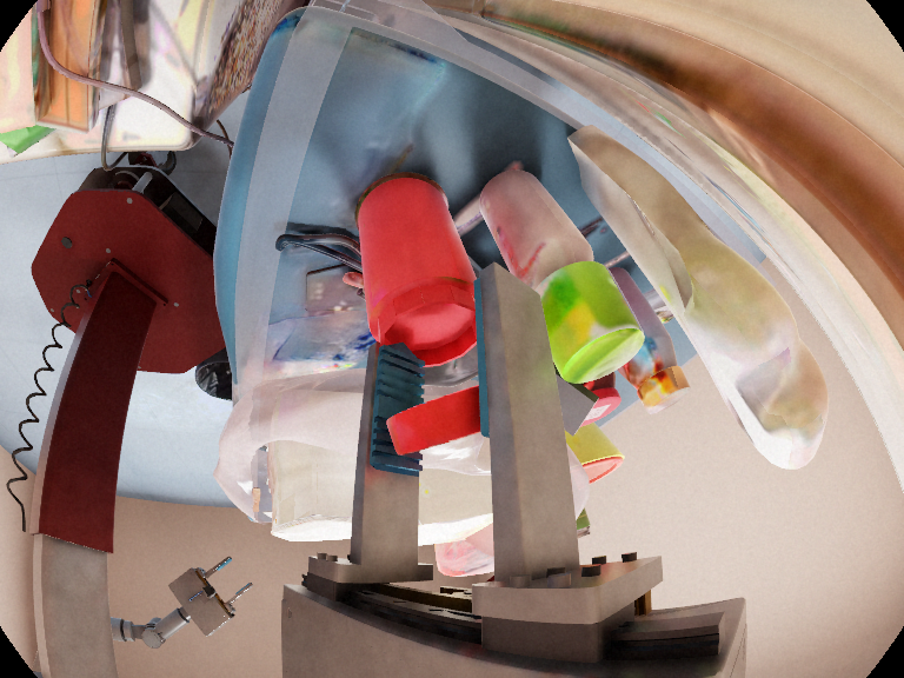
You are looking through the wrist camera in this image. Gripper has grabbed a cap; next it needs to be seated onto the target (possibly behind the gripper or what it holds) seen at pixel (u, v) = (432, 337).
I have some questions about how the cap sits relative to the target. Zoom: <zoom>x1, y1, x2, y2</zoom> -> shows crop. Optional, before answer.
<zoom>250, 230, 520, 500</zoom>
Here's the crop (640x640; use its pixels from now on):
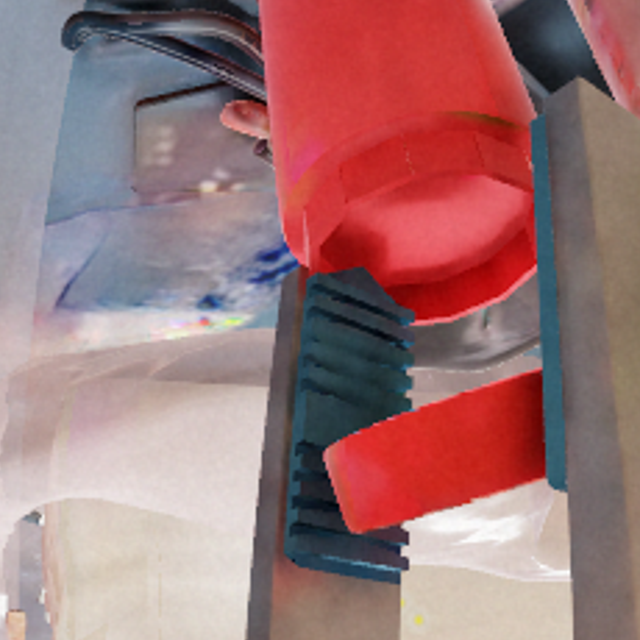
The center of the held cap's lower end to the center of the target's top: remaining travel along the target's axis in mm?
31.1 mm
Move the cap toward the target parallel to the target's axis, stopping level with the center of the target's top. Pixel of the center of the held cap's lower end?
(442, 224)
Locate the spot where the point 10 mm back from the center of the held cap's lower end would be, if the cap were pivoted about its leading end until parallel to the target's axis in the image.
(508, 466)
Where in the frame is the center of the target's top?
(433, 255)
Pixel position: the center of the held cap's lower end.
(490, 400)
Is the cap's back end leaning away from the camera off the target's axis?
Yes
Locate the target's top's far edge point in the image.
(451, 320)
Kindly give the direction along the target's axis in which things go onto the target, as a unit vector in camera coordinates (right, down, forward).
[-0.23, -0.79, 0.57]
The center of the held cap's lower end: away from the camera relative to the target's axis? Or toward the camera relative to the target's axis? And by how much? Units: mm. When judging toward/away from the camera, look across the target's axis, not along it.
7.4 mm toward
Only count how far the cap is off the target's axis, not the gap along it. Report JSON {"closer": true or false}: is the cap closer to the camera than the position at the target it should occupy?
{"closer": true}
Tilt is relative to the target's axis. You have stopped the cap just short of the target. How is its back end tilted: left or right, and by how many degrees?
Right, 3°
